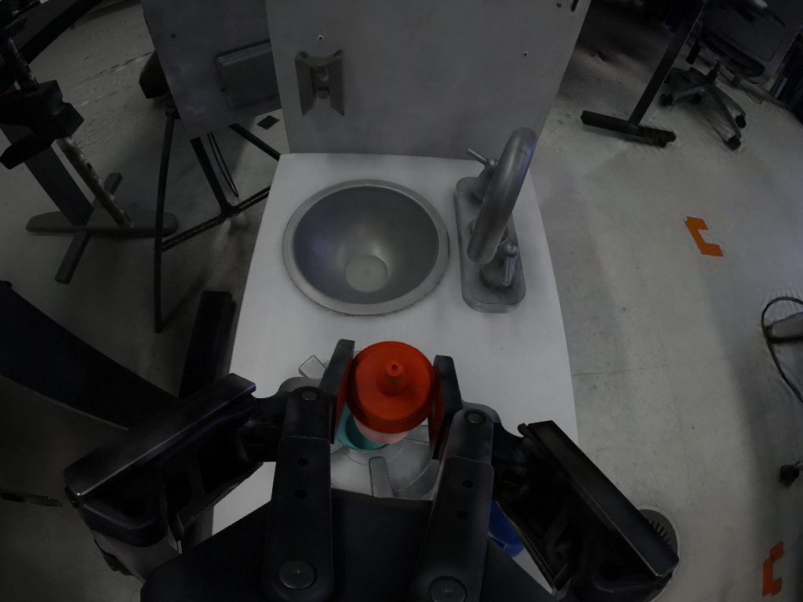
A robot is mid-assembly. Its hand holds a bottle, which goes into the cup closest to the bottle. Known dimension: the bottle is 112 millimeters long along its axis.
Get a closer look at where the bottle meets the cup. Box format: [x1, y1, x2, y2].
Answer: [300, 300, 490, 490]
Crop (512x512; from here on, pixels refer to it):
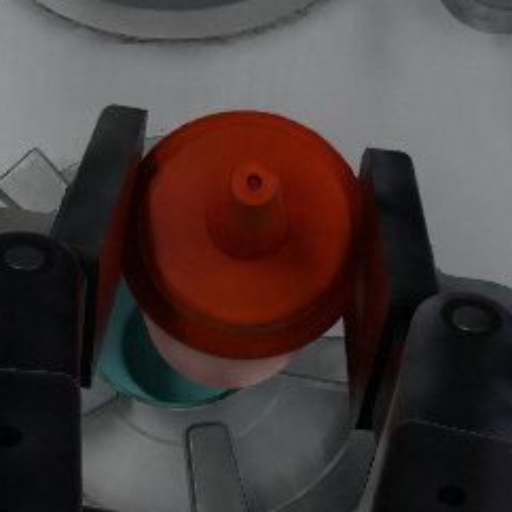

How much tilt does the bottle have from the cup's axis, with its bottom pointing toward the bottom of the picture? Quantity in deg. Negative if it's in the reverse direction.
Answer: -4

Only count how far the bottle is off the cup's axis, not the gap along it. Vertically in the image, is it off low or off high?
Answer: Low

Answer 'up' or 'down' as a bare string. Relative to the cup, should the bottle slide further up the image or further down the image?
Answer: up
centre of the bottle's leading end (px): (227, 307)
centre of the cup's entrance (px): (177, 299)
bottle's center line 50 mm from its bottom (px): (235, 271)
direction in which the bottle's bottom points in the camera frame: [-0.07, 0.40, 0.92]

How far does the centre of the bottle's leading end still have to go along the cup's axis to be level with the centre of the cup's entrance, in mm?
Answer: Can't tell exactly from nearly end-on: roughly 0 to 14 mm. A side view would help.
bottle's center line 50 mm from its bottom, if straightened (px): (233, 250)
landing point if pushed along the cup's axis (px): (226, 314)
